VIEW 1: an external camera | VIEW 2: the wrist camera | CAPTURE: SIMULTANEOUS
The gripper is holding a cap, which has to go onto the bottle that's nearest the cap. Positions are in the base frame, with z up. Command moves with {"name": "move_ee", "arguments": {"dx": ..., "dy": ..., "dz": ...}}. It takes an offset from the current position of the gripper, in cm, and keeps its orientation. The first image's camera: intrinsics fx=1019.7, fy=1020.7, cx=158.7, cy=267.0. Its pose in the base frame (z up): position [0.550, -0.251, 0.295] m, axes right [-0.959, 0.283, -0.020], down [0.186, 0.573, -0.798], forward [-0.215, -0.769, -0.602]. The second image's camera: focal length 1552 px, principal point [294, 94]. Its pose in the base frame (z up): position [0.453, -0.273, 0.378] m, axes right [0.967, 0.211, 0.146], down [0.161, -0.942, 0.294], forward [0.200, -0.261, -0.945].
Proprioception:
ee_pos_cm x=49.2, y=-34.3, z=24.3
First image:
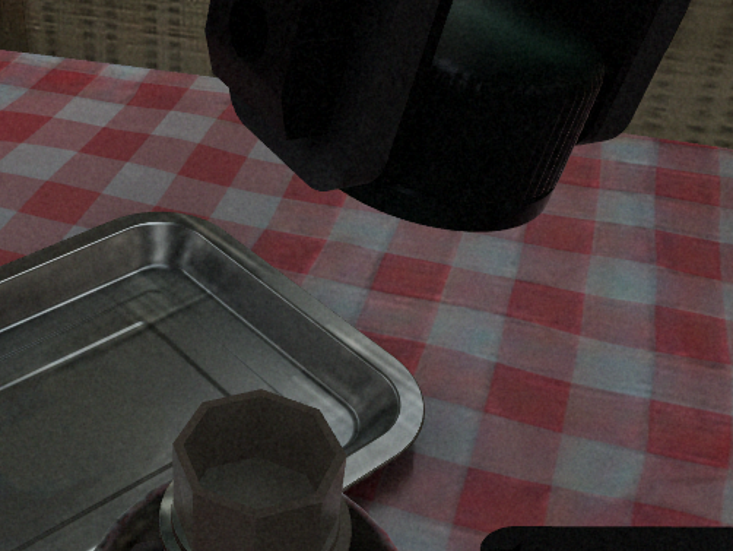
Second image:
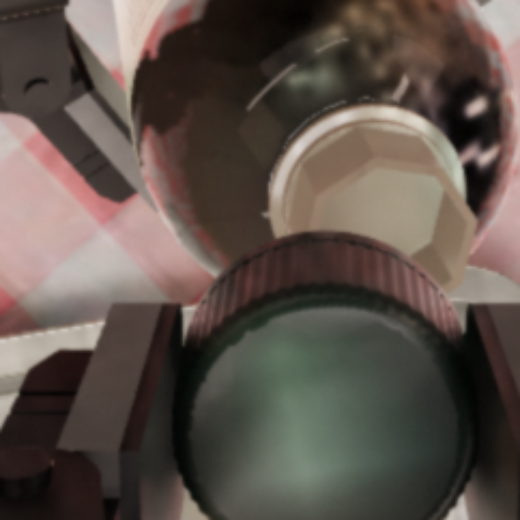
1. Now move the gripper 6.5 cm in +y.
{"name": "move_ee", "arguments": {"dx": 0.0, "dy": 6.5, "dz": 0.0}}
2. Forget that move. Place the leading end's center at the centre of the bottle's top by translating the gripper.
{"name": "move_ee", "arguments": {"dx": 1.8, "dy": -0.2, "dz": -4.6}}
